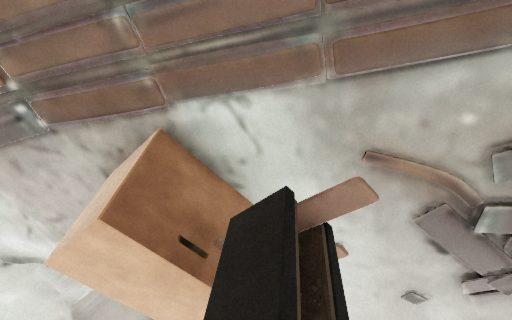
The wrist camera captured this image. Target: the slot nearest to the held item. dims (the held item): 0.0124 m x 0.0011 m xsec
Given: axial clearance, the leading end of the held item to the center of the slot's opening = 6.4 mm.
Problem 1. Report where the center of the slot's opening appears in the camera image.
[193, 247]
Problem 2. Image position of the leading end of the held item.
[221, 251]
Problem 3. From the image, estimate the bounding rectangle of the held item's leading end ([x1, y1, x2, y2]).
[210, 243, 232, 258]
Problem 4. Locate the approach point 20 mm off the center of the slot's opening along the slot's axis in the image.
[226, 229]
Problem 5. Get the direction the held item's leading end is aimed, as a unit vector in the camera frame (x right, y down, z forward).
[-0.72, 0.44, 0.54]
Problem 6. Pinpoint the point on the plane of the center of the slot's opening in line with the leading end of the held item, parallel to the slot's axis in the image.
[211, 255]
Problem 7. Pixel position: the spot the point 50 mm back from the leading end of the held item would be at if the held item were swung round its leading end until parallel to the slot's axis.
[324, 200]
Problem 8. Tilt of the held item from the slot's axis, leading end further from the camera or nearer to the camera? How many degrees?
further, 2°
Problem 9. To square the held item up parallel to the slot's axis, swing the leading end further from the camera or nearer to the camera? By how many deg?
nearer, 2°
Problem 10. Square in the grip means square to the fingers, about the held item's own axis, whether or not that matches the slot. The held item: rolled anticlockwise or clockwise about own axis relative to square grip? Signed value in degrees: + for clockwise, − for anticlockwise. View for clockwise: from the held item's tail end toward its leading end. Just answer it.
-1
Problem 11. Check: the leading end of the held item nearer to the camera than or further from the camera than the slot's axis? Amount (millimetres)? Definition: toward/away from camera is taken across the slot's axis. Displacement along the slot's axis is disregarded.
further, 7 mm
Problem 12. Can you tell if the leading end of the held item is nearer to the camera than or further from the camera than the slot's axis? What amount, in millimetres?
further, 7 mm
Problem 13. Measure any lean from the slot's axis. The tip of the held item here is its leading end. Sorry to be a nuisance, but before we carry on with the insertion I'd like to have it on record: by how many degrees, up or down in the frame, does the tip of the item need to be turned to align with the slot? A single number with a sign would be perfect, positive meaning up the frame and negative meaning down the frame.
-2°
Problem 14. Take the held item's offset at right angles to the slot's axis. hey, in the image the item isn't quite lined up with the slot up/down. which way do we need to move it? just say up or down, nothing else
up
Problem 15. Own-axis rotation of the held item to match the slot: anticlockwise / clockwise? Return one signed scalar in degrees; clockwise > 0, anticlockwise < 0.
1
